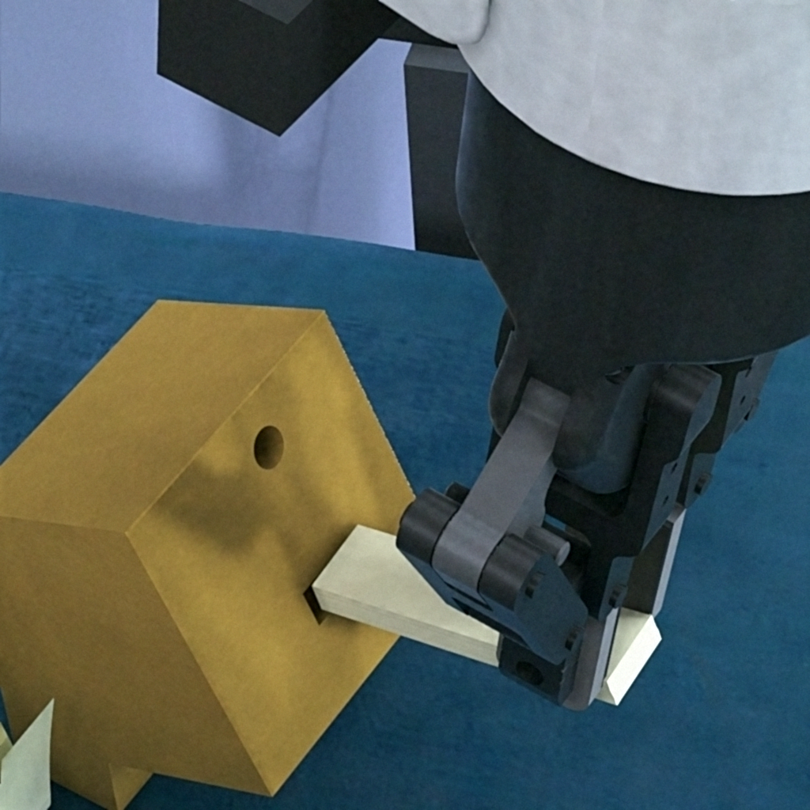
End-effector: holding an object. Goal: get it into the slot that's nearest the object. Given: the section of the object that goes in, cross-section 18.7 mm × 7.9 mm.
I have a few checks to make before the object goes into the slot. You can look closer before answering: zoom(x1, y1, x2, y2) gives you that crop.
zoom(250, 450, 480, 680)
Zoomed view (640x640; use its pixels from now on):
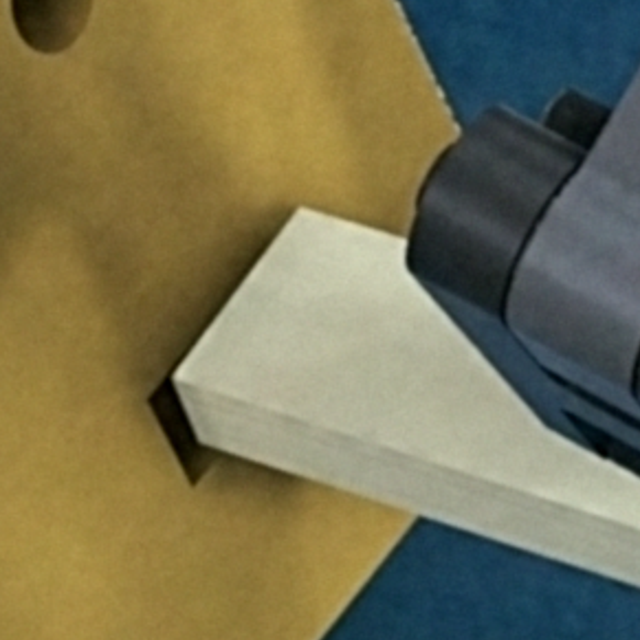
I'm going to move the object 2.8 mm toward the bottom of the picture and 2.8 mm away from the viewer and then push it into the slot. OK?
No. Swing the object's back end 8 deg toward the top of the picture and 8 deg toward the viewer, pivoting on its leading end. Twist it 5 deg clockwise, as seen from its back end. Then make that move, and slide it straight in.
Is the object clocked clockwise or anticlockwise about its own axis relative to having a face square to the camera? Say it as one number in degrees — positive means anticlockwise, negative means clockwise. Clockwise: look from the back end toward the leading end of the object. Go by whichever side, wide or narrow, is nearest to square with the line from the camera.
-33
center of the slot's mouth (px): (240, 358)
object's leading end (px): (250, 324)
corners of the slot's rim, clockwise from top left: (287, 229), (332, 318), (192, 488), (145, 399)
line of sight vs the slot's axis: 49 deg
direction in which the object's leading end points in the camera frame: [-0.81, -0.22, 0.54]
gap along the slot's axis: 3.0 mm
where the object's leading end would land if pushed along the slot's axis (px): (221, 320)
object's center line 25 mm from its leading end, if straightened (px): (493, 357)
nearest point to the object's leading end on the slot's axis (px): (268, 362)
